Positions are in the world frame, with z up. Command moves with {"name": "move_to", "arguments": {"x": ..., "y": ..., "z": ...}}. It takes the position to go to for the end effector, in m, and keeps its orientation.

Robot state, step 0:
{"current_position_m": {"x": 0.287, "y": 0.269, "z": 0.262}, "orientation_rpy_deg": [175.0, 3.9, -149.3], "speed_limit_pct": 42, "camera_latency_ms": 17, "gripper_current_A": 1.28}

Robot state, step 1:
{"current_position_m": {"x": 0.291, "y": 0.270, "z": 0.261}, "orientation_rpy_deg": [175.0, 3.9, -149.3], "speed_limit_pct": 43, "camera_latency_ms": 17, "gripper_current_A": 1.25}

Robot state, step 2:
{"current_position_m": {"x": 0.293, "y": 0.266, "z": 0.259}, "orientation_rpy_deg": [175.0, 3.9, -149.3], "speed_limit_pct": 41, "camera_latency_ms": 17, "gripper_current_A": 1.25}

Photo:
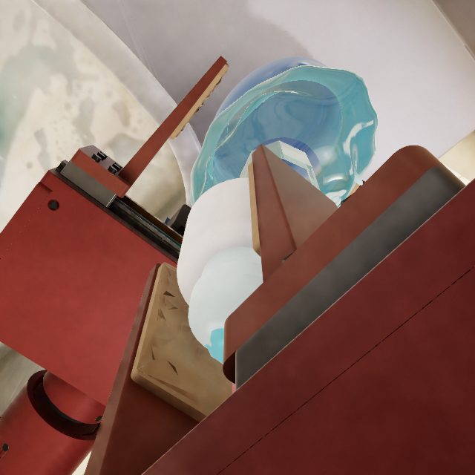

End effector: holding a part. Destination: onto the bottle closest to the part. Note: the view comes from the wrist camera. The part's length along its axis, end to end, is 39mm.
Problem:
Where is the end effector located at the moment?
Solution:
{"x": 0.293, "y": 0.266, "z": 0.259}
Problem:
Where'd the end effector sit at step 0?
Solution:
{"x": 0.287, "y": 0.269, "z": 0.262}
